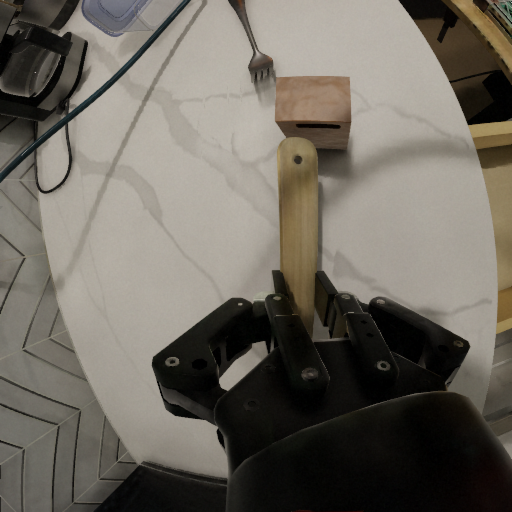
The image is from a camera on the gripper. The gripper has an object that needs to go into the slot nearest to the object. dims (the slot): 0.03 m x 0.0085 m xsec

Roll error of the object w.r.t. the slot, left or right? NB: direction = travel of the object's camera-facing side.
right
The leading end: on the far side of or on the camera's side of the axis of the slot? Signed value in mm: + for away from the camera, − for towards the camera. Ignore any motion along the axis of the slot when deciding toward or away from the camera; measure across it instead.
+10.2
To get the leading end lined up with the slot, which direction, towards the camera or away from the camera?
towards
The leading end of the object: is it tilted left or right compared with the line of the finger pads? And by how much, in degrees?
left, 1°
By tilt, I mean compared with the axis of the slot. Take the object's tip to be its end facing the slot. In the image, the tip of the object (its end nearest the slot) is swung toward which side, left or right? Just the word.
left
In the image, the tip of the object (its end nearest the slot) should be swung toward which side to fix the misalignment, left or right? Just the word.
right
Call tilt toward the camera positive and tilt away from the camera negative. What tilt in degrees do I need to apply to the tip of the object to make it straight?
+6°
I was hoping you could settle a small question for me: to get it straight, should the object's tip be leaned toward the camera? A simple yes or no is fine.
Yes
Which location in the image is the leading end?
x=296, y=137
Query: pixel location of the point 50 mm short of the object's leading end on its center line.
x=297, y=206
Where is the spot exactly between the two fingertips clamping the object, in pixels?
x=296, y=283
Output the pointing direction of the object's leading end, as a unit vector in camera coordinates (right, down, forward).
[0.01, -1.00, -0.05]
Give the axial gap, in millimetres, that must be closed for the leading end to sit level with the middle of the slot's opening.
6.4 mm
